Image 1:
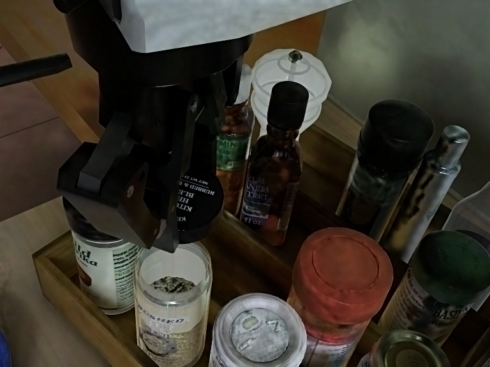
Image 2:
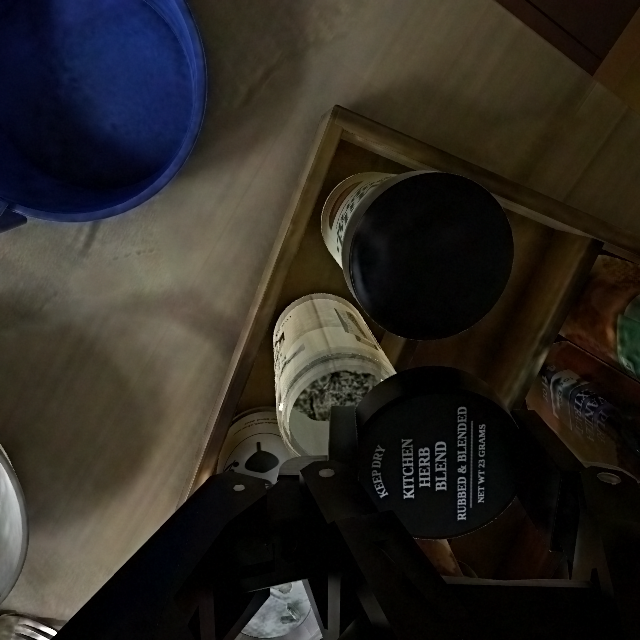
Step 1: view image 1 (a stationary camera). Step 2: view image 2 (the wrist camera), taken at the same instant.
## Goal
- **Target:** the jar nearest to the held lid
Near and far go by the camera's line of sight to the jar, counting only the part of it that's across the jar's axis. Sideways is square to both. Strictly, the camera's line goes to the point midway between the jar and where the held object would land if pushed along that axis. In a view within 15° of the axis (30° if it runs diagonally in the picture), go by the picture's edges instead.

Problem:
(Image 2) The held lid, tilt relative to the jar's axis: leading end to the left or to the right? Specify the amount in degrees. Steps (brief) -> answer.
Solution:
Leading end at (429, 441)
10 mm back along its center line: (434, 460)
If it were straight, that would be at (439, 458)
The difference has a component of 4.4 px to the left
At about 3.58 px/mm, that's 4.4 / 3.58 = 1.2 mm
Its rear end leans asin(1.2 / 10) = 7° that way, so its leading end points to the right
Answer: 7° right
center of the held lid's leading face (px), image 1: (180, 207)
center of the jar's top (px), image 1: (173, 262)
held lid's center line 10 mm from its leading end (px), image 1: (180, 197)
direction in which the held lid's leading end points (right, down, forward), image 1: [-0.11, 0.59, 0.80]
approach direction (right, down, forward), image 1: [-0.11, 0.68, 0.72]
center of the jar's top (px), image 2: (347, 425)
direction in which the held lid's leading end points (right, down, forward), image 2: [0.02, -0.32, 0.95]
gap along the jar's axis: 24.2 mm
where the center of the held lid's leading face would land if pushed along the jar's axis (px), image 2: (408, 406)
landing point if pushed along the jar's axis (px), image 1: (179, 233)
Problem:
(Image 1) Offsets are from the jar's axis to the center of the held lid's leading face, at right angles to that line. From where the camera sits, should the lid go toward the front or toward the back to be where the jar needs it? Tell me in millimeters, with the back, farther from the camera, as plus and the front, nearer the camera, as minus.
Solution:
-21.7 mm
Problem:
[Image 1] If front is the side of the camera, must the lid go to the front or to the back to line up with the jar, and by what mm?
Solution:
To the front, 21.7 mm.
